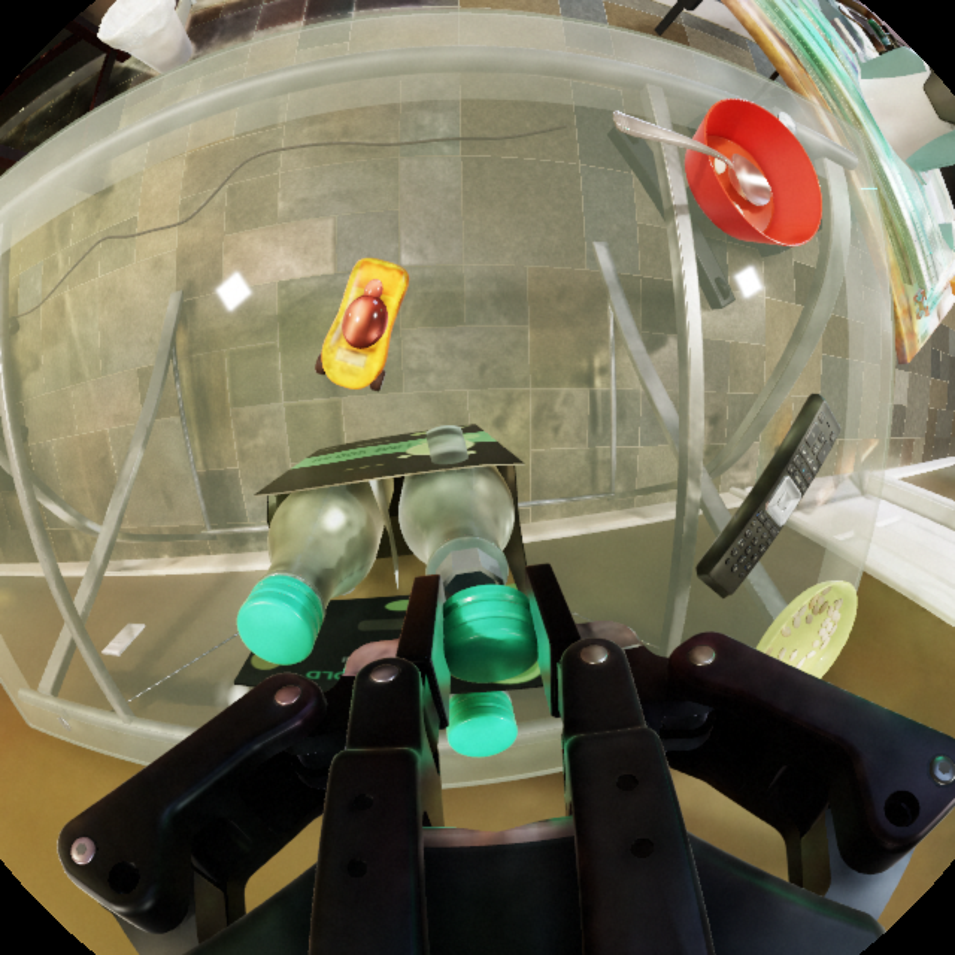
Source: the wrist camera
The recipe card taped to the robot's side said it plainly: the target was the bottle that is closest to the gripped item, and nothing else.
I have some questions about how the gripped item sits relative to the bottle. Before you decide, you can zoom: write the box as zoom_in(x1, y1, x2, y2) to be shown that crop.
zoom_in(400, 500, 580, 680)
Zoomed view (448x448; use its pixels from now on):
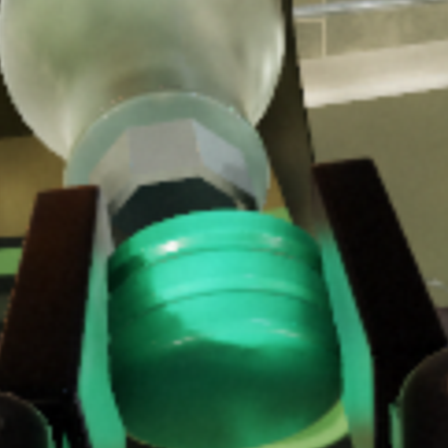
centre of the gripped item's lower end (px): (212, 282)
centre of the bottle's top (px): (179, 241)
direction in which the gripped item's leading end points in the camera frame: [-0.09, -0.57, 0.82]
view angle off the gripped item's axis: 54°
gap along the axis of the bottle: 6.0 mm
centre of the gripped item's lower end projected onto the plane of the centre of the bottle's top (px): (205, 253)
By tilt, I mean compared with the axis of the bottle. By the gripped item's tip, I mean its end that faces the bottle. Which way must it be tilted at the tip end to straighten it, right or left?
left
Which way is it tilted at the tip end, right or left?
right
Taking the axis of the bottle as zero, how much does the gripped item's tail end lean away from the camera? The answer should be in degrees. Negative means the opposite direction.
19
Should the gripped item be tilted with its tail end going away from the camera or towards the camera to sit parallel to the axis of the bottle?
towards
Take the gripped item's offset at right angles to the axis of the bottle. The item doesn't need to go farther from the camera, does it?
No, it doesn't.
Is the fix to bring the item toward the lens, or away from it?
Toward the lens, 2.3 mm.
